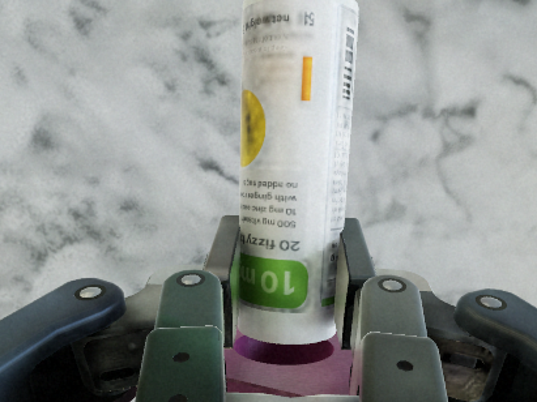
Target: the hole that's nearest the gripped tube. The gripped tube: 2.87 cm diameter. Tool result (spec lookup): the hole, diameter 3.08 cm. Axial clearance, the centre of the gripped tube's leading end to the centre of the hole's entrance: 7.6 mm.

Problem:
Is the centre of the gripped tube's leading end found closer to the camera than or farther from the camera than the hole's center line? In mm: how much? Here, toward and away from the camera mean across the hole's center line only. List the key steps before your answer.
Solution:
Leading end at (287, 327), hole at (283, 345)
Gap along the axis ≈ 7.6 mm
Pushed straight in, it lands at (286, 351)
Its miss has a component of 6.0 px closer to the camera
Scale that way ≈ 1.17 px/mm
Offset = 6.0 / 1.17 = 5.1 mm
Answer: 5.1 mm closer

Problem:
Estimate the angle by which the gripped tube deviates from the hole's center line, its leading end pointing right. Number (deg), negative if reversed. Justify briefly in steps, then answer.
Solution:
Leading end at (287, 327)
50 mm back along its center line: (294, 146)
If it were straight, that would be at (294, 146)
The difference has a component of 0.4 px right
At about 3.82 px/mm, that's 0.4 / 3.82 = 0.1 mm
Its back end leans asin(0.1 / 50) = 0° that way
Answer: 0

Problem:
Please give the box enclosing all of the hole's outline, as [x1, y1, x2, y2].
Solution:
[233, 330, 334, 365]

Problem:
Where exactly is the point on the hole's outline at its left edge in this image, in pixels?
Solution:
(233, 343)

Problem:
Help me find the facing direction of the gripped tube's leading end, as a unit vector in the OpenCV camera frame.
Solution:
[-0.04, 0.96, 0.28]

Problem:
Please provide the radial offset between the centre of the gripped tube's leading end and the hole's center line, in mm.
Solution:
5.2
